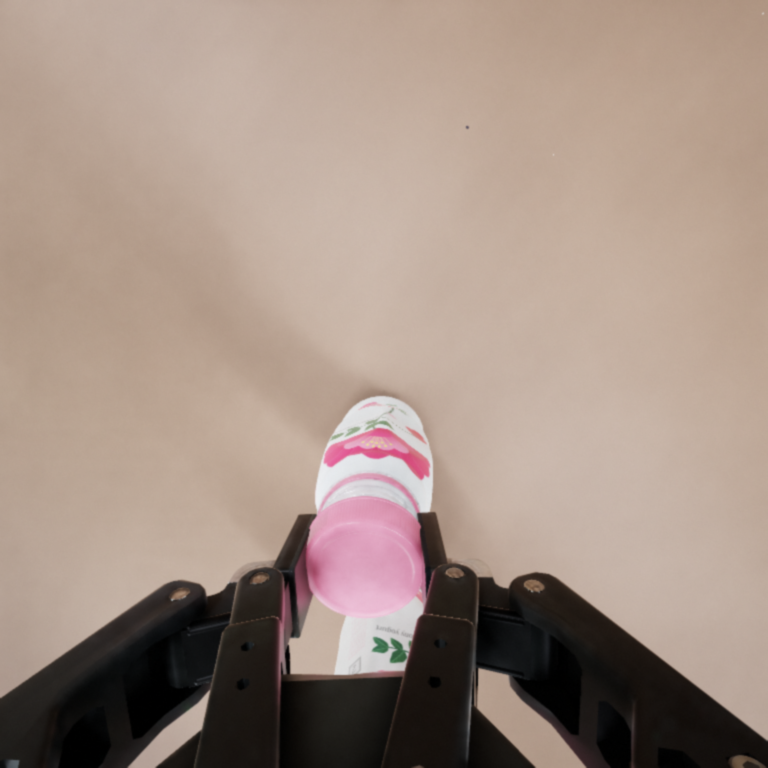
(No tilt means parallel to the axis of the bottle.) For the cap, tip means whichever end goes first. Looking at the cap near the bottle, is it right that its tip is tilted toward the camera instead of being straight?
Yes

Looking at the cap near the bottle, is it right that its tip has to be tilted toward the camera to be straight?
No

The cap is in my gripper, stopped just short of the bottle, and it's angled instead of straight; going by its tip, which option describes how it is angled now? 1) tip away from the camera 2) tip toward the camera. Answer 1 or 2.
2

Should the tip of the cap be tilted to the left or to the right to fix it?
The tip should be tilted to the right.

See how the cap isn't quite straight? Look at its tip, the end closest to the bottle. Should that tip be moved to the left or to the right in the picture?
Right

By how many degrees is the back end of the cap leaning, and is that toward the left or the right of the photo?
3°, toward the right.
